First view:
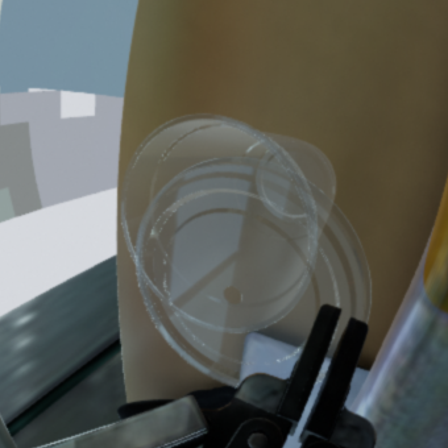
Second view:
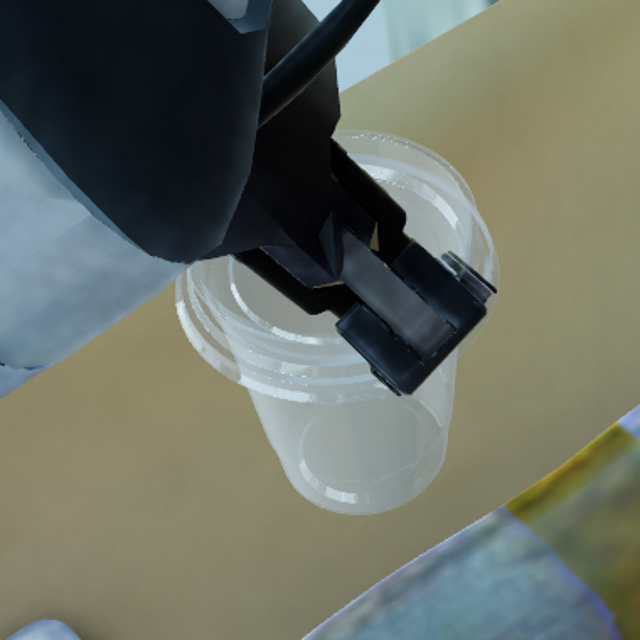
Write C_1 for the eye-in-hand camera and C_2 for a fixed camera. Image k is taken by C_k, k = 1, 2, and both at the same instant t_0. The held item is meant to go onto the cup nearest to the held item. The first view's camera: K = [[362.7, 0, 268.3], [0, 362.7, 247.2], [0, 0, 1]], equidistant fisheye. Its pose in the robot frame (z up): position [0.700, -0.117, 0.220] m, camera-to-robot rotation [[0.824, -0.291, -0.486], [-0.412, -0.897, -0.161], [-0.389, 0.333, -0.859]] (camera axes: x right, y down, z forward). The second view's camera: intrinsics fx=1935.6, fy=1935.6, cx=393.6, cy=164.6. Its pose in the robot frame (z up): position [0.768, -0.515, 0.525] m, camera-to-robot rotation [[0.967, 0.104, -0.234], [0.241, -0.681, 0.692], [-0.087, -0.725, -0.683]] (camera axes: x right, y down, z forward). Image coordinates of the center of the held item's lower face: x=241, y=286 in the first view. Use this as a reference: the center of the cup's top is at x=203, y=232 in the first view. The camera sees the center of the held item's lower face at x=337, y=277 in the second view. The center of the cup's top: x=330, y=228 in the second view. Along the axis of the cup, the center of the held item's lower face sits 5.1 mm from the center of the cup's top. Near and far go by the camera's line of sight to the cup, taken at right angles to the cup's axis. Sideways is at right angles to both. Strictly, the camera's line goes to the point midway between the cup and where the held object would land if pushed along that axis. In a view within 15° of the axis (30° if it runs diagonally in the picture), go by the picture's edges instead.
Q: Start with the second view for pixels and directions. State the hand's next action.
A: Move the held item 26 mm to the far side. Then guide it straight on.
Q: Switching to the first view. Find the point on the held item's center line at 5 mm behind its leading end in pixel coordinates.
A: x=236, y=292
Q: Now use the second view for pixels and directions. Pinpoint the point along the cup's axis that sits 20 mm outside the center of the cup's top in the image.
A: x=322, y=181
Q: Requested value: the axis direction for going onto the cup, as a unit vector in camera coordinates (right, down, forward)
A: [0.09, 0.72, 0.68]
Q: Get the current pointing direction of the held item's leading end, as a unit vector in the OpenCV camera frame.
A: [0.06, 0.72, 0.69]
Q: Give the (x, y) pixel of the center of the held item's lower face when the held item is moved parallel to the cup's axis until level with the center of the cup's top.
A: x=339, y=289
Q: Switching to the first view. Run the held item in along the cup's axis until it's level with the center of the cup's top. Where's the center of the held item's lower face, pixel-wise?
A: x=247, y=280
